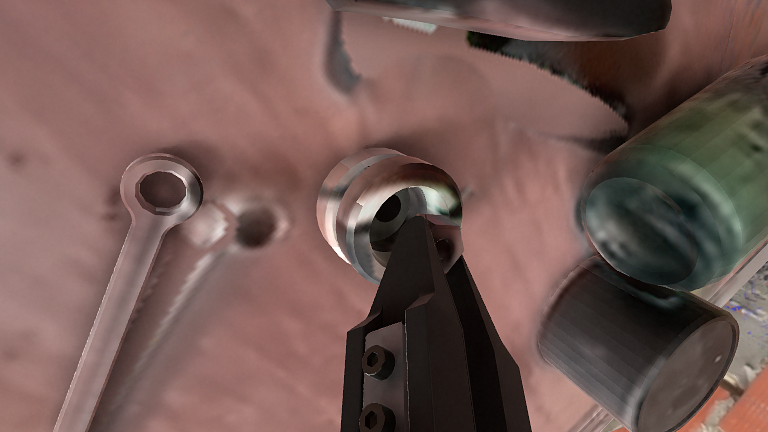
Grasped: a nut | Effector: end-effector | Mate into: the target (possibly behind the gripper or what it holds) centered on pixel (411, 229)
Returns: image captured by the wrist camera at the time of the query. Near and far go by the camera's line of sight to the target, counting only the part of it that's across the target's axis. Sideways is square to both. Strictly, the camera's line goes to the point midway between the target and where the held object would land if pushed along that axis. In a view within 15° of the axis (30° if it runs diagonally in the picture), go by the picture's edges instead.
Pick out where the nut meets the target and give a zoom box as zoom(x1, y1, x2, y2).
zoom(340, 150, 490, 300)
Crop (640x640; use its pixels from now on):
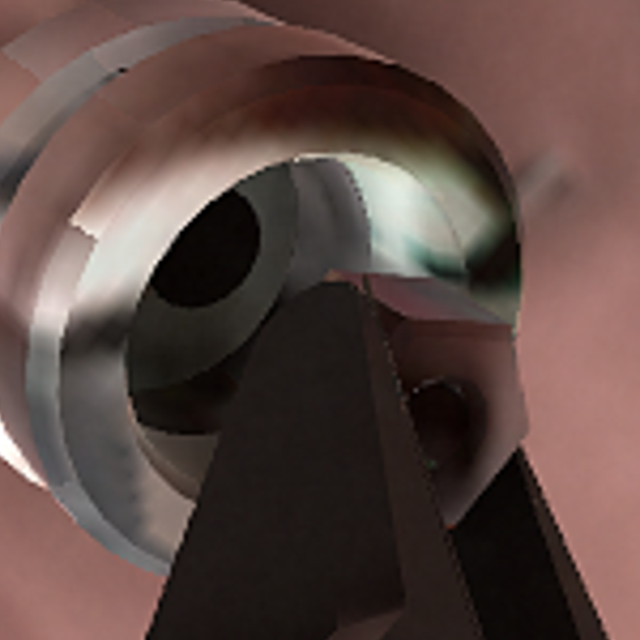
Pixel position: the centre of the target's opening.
(302, 340)
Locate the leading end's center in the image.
(350, 369)
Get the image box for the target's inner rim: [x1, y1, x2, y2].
[128, 157, 462, 512]
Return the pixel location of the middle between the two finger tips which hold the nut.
(400, 327)
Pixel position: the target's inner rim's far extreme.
(416, 427)
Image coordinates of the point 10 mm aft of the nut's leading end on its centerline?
(436, 432)
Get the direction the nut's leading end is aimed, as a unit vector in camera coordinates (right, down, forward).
[-0.45, -0.34, 0.83]
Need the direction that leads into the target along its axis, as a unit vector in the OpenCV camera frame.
[-0.44, -0.35, 0.83]
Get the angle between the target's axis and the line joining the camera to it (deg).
38°
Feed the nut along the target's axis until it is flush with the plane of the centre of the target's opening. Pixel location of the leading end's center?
(324, 350)
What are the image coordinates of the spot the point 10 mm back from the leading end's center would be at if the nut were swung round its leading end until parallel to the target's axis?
(434, 434)
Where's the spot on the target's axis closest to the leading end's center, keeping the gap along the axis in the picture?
(328, 360)
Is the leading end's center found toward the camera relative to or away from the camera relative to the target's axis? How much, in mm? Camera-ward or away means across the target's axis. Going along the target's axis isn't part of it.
away, 2 mm
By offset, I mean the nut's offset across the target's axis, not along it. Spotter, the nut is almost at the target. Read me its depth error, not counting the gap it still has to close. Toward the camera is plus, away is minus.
-2 mm
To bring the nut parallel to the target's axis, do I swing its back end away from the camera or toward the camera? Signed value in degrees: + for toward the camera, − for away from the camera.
0
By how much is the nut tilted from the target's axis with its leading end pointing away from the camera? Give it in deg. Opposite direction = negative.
0
